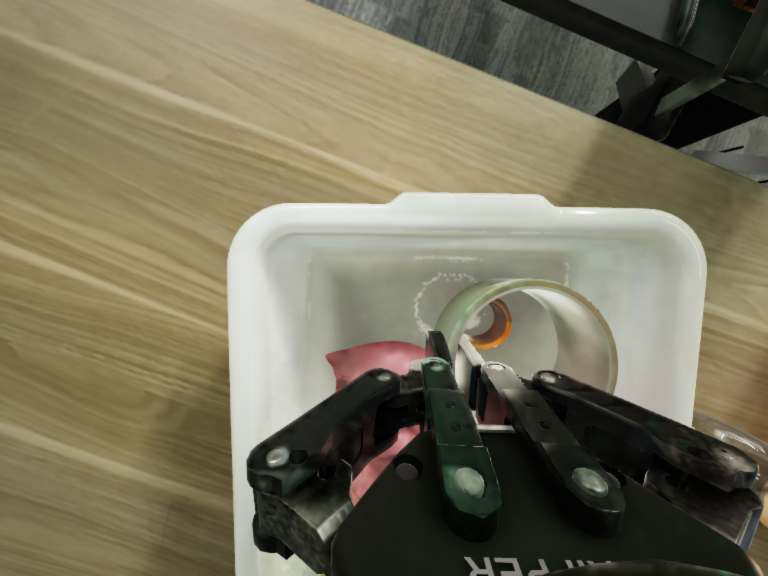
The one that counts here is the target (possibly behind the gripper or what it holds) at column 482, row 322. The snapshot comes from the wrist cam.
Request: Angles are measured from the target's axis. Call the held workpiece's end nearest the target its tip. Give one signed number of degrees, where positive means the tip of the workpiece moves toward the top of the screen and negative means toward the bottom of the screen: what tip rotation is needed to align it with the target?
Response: 3
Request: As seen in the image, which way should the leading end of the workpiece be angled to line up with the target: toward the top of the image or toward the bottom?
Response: top
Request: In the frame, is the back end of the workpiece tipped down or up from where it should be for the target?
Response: up
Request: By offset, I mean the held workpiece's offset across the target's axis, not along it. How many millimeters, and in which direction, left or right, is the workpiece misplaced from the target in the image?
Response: 4.7 mm, left
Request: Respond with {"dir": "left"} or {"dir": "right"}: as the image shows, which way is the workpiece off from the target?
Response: {"dir": "left"}
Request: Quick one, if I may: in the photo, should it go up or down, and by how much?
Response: Up, 5.8 mm
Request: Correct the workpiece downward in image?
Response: No
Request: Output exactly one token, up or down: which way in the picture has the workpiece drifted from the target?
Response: down
